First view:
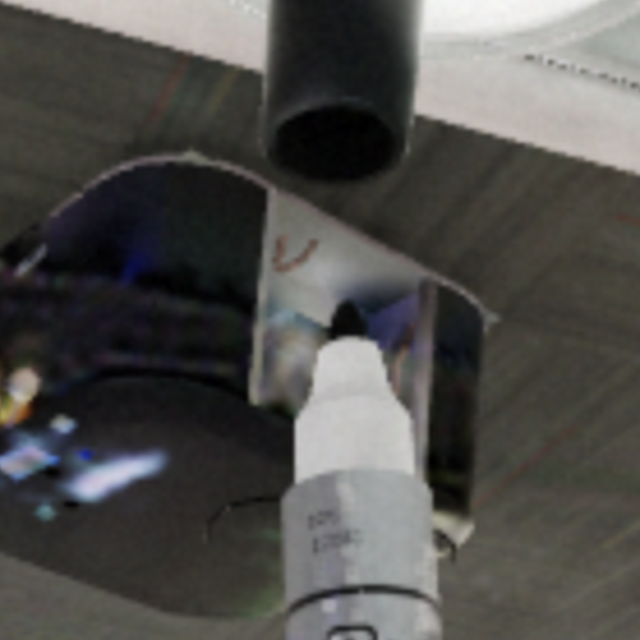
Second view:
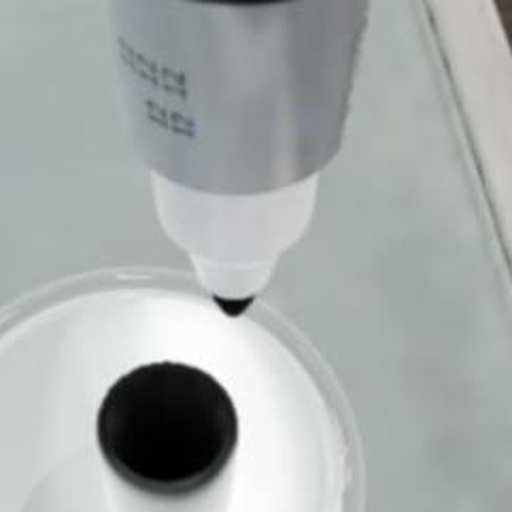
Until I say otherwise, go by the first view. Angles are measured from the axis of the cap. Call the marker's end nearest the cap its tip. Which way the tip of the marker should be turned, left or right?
It should be turned to the right.
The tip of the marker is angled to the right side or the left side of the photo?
It is angled to the left side.
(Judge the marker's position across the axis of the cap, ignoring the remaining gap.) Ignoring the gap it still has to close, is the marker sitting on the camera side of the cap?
No
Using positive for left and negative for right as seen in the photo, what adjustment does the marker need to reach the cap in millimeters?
+2.7 mm
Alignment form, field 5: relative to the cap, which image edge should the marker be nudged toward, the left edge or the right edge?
Left edge
